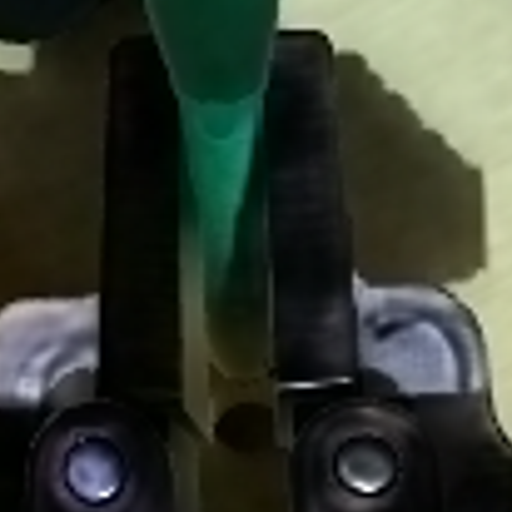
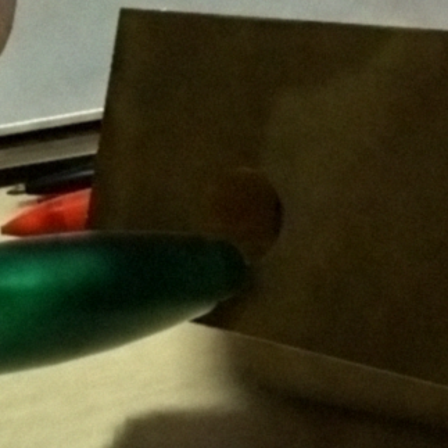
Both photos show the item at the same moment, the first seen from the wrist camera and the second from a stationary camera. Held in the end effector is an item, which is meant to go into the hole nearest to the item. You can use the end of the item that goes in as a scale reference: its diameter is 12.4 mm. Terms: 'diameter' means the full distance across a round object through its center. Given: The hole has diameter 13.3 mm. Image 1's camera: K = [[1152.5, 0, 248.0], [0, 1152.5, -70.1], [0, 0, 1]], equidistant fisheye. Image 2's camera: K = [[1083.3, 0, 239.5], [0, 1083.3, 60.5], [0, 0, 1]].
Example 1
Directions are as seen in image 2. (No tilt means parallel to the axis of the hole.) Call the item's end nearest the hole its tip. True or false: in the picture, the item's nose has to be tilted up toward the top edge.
False
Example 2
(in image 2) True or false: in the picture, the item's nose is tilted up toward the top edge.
True
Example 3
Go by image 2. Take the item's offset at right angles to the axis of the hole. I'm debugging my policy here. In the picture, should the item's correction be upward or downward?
Upward
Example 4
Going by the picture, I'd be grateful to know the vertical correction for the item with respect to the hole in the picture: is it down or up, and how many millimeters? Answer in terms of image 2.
Up, 7 mm
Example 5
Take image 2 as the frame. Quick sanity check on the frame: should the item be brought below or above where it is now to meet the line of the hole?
Above
